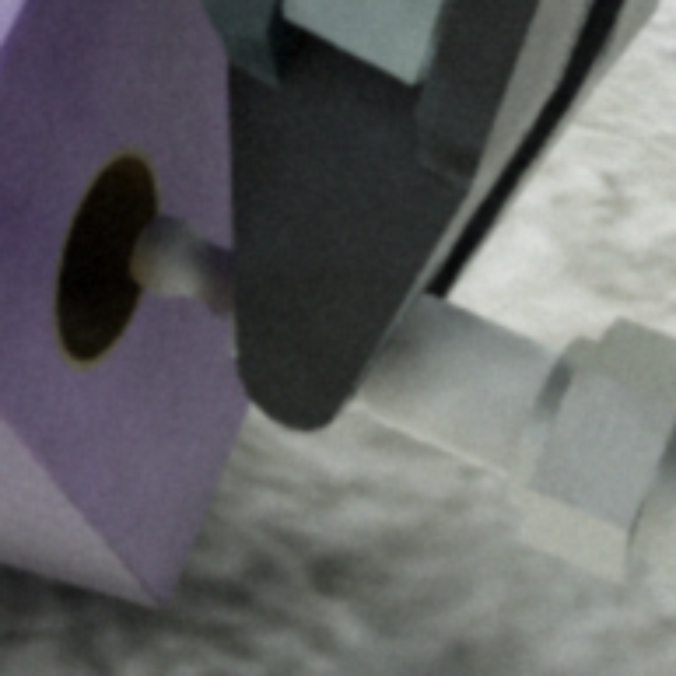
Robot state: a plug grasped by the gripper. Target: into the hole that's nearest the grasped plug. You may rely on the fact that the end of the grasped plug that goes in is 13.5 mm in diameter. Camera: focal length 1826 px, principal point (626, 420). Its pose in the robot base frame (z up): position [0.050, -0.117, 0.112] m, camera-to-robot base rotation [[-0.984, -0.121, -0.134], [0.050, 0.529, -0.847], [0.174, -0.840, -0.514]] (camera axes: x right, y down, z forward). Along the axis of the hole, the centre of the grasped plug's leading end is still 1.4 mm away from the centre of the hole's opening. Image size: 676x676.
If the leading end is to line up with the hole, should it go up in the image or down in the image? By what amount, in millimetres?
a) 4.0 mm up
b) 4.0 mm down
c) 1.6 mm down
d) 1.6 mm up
c

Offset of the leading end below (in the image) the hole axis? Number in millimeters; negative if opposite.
-1.6

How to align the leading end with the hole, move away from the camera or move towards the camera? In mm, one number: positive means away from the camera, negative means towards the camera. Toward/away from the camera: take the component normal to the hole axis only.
-3.7

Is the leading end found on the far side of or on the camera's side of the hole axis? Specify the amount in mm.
3.7 mm to the far side

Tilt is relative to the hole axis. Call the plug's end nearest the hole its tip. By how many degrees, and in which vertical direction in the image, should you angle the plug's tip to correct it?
8° down

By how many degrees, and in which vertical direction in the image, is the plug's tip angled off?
8° up

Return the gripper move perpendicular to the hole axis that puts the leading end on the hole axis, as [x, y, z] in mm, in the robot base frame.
[1.1, 3.8, 0.4]

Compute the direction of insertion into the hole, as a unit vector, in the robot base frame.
[0.96, -0.28, 0.00]

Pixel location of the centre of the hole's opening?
(109, 259)

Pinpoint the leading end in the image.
(150, 248)

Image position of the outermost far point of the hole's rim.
(148, 269)

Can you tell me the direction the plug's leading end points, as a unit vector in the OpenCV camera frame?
[-0.91, -0.39, 0.14]

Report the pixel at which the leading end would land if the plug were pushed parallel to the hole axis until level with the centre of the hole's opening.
(133, 243)
